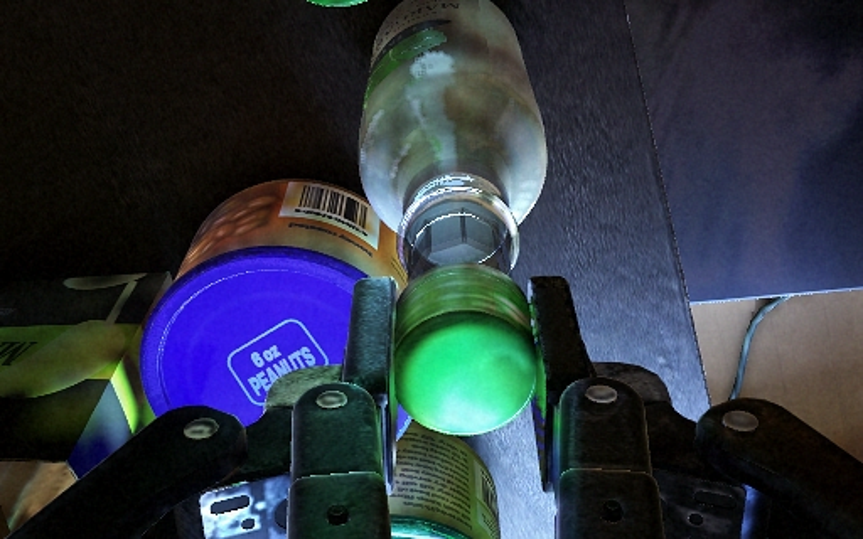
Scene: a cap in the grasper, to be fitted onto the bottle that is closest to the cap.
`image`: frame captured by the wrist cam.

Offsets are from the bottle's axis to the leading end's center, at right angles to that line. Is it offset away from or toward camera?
Away

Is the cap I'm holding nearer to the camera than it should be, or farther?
It's farther than it should be.

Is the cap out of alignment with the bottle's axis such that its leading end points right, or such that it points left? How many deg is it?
Right, 1°

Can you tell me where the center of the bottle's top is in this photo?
[460, 285]

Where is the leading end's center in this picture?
[462, 323]

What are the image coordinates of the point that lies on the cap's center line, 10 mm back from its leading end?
[463, 352]

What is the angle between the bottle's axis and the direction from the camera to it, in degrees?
28°

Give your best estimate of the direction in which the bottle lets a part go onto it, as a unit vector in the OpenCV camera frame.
[-0.01, -0.46, 0.89]

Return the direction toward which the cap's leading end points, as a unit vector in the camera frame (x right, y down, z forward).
[0.00, -0.46, 0.89]

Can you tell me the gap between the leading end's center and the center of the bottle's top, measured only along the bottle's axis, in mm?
11.1 mm

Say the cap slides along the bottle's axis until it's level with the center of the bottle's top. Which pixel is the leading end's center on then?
[460, 294]
